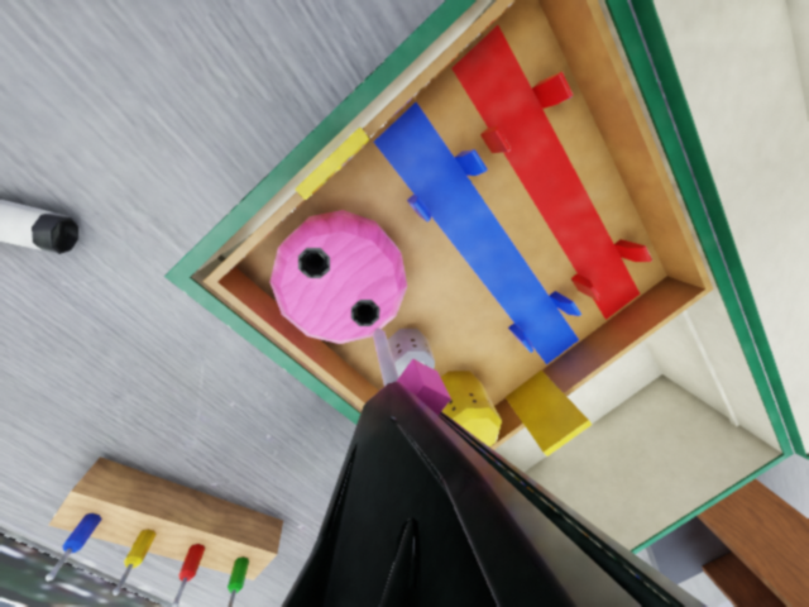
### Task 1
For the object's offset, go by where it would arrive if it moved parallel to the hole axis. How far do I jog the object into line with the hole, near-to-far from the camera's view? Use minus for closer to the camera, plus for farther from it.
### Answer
-3 mm
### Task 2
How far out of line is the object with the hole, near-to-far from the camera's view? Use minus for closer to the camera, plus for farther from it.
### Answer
+3 mm
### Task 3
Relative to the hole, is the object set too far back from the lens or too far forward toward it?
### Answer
Too far back from the lens, 3 mm.
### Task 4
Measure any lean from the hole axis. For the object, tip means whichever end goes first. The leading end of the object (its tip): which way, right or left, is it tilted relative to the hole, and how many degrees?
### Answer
Left, 1.8°
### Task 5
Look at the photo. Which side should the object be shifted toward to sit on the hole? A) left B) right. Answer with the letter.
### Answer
A
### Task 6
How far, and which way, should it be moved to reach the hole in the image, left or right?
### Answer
3 mm left
